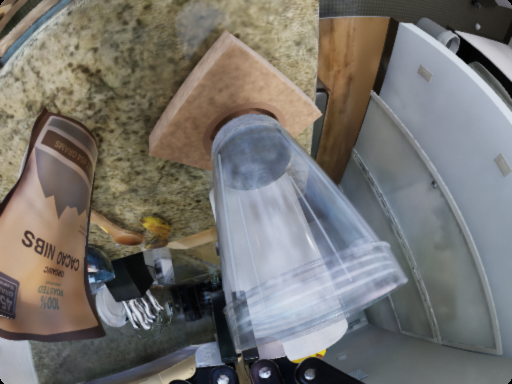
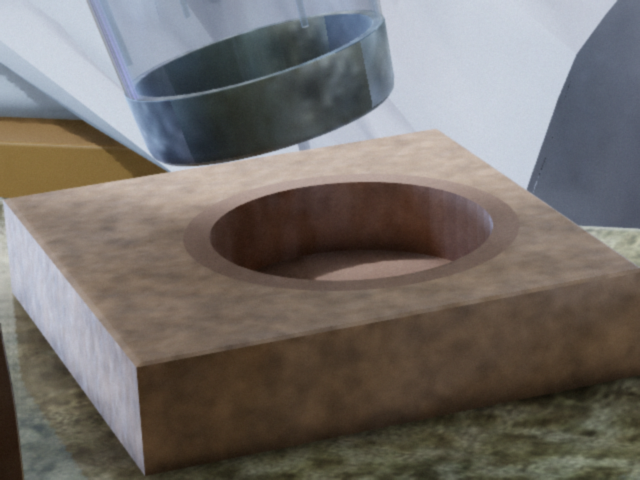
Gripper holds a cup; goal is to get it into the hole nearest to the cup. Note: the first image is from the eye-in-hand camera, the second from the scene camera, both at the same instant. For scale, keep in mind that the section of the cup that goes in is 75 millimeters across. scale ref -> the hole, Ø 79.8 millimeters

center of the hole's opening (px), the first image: [245, 136]
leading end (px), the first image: [249, 146]
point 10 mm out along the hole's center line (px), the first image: [248, 143]
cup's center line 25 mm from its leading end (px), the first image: [256, 162]
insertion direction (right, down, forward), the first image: [-0.30, -0.84, 0.45]
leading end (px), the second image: [274, 124]
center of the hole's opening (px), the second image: [350, 228]
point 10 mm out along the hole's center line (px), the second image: [349, 195]
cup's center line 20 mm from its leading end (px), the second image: [254, 56]
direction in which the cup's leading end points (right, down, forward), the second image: [0.27, 0.92, 0.27]
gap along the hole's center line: 30.6 mm
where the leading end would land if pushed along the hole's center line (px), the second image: [280, 227]
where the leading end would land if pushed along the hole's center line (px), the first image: [240, 124]
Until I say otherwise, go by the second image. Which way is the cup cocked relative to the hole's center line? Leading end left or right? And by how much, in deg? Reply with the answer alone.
13° right
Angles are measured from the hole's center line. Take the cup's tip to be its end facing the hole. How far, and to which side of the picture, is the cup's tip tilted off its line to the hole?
13° to the right
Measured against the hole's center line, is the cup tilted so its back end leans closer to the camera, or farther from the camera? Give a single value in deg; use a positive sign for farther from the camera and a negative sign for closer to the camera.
4
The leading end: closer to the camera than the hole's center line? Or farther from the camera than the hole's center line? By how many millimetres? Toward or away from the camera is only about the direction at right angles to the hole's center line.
4.1 mm farther
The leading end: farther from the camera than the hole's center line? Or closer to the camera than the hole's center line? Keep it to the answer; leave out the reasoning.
farther
